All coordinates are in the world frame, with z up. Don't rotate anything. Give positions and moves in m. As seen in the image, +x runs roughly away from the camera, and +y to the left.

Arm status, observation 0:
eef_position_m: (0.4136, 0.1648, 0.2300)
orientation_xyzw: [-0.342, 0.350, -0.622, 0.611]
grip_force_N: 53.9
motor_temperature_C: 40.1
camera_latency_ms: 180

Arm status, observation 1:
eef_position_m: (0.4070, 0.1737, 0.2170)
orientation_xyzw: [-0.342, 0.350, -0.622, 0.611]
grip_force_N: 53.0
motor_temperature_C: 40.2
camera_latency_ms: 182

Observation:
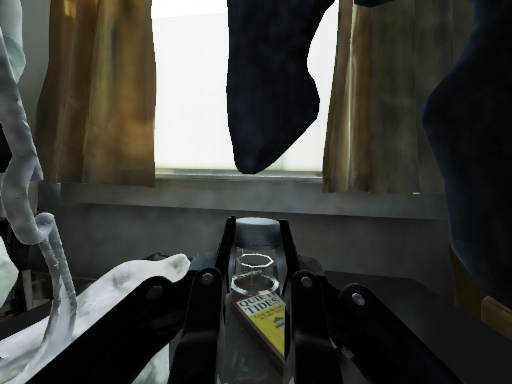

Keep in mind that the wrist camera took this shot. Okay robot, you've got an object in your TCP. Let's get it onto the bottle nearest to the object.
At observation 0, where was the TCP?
(0.4136, 0.1648, 0.2300)
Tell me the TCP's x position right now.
0.4070 m
